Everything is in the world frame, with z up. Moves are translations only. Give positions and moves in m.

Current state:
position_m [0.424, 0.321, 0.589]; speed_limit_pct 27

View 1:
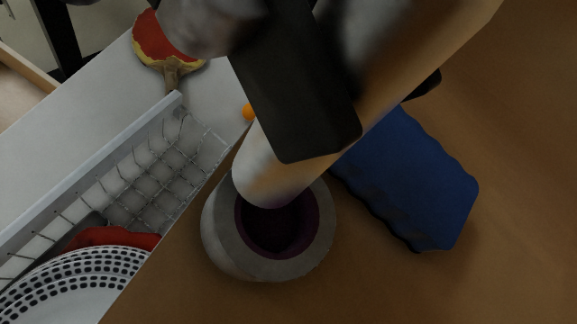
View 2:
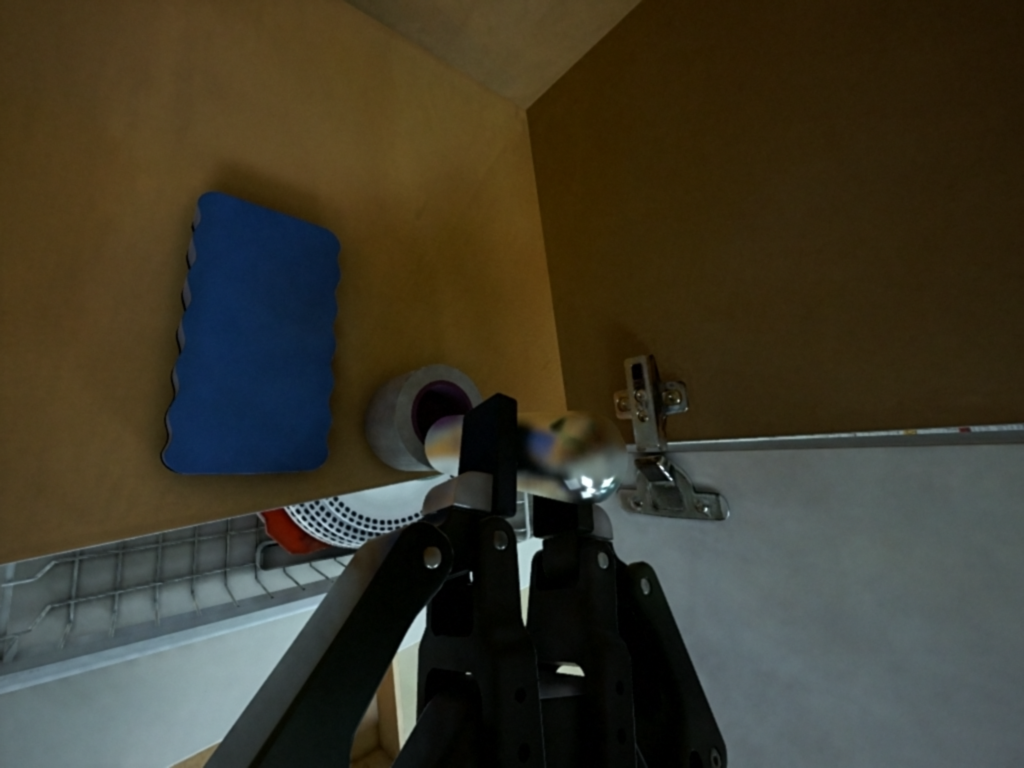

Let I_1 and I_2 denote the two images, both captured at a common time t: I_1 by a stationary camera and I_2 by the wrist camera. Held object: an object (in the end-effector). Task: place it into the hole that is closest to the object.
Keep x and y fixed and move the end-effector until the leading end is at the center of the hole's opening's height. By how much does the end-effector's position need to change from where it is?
[0.000, 0.000, -0.010]
